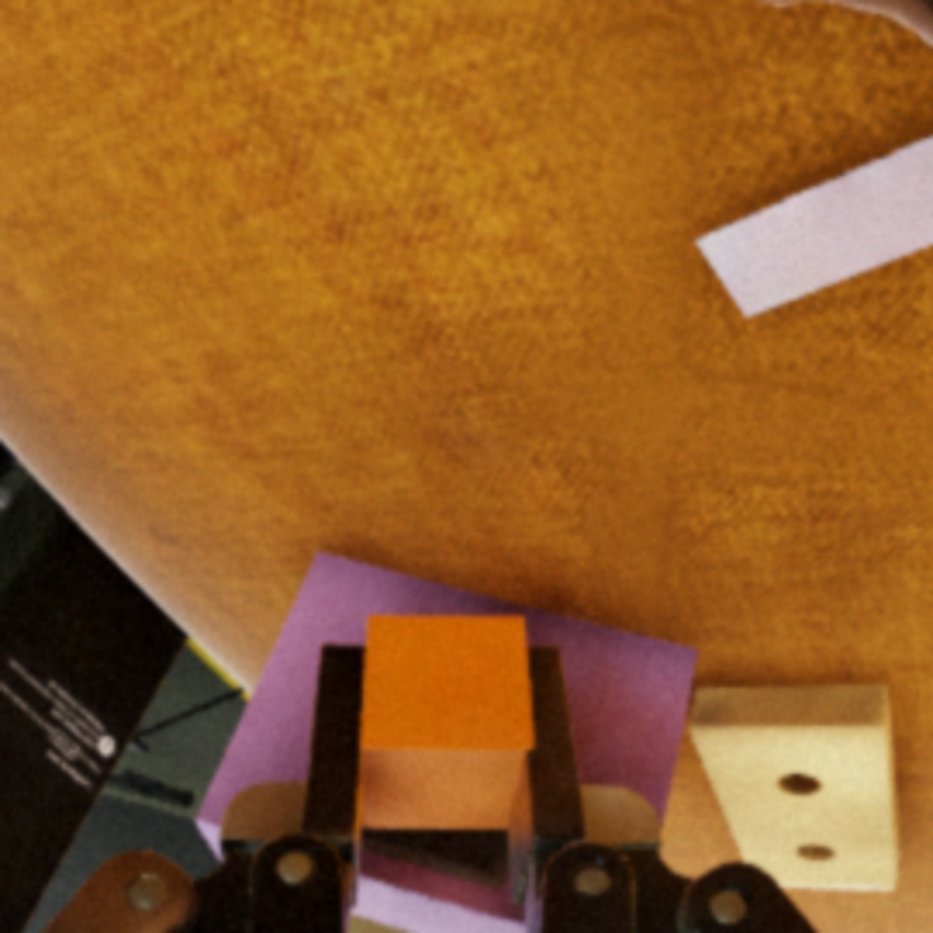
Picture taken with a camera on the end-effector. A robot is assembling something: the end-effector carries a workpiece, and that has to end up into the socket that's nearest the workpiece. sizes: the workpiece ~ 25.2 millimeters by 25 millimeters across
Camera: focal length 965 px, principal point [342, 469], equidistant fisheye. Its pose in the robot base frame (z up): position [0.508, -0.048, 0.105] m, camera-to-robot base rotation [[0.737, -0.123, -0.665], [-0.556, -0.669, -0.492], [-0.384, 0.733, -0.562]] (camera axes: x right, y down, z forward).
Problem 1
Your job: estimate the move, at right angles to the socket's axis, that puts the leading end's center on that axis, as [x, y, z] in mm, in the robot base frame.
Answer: [0.0, 0.0, 0.4]
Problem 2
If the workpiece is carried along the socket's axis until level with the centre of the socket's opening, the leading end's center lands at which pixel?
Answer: [440, 776]
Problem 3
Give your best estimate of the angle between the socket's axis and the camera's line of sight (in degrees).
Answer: 21°
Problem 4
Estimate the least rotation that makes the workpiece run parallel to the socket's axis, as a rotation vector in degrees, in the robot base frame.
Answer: [8, -5, -2]
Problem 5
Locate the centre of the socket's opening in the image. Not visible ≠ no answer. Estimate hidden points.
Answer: [439, 778]
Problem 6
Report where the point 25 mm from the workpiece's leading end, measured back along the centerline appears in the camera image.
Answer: [447, 680]
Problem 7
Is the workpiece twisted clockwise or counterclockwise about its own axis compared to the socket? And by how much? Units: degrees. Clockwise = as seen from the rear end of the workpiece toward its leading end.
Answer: counterclockwise, 17°
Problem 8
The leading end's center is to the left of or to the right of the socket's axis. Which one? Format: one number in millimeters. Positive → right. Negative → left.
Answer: 0.2
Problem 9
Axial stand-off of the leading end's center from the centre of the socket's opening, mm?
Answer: 5.4 mm
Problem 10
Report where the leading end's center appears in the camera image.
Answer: [440, 765]
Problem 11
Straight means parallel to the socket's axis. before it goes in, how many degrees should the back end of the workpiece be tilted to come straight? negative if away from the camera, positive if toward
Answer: +10°
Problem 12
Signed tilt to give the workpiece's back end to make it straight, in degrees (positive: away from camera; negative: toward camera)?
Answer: -10°
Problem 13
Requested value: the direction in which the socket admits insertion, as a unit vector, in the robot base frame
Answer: [-0.54, -0.84, 0.00]
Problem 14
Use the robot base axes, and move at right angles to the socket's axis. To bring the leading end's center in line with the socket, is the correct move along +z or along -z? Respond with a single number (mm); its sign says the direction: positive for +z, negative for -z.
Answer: 0.4
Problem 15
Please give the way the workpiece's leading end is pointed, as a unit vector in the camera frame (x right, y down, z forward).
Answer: [0.04, 0.75, 0.66]
